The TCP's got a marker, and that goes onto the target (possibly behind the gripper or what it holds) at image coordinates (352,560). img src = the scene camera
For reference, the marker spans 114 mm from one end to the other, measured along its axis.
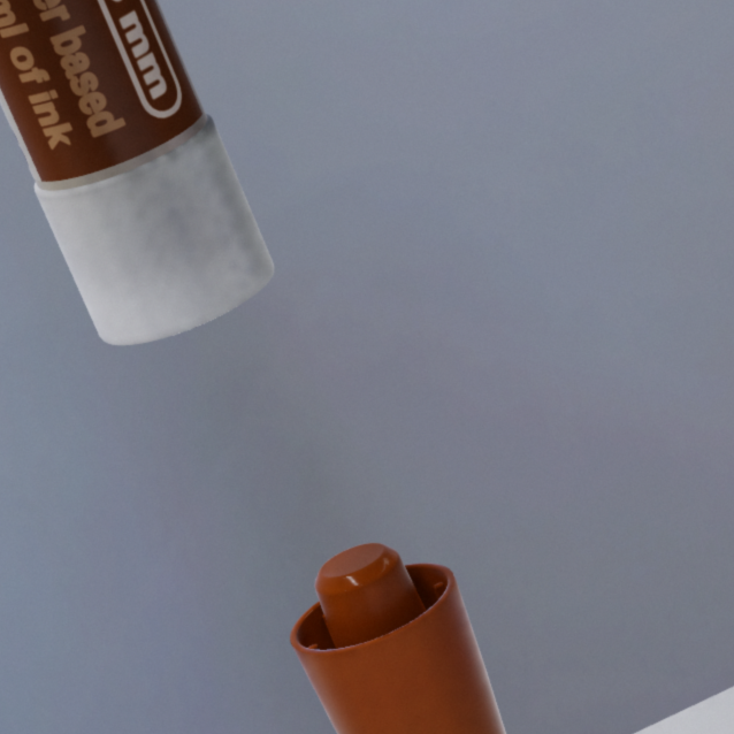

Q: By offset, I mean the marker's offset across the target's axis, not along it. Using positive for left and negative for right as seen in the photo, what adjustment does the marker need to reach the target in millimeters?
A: -5 mm
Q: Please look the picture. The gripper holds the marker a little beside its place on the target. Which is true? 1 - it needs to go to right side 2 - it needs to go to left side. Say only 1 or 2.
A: 1
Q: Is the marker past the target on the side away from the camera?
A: No
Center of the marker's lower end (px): [188, 303]
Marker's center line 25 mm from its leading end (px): [85, 64]
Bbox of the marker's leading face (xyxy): [100, 261, 275, 346]
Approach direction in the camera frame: [0.32, 0.87, 0.36]
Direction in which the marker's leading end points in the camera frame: [0.32, 0.87, 0.37]
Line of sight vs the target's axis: 69°
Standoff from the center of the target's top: 33 mm
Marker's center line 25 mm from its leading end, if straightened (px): [85, 64]
